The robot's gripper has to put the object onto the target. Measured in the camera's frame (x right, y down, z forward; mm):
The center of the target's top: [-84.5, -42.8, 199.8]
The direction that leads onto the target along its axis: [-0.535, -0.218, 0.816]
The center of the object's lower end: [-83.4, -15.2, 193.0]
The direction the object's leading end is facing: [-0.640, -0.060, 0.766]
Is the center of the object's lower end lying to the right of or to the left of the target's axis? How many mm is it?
left, 6.4 mm

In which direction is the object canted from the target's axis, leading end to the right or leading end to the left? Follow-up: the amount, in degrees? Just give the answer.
left, 8 degrees

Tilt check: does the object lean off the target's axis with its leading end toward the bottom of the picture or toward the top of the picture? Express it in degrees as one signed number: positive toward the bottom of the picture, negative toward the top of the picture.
8

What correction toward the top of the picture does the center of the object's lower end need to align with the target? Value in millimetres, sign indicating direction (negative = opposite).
24.9
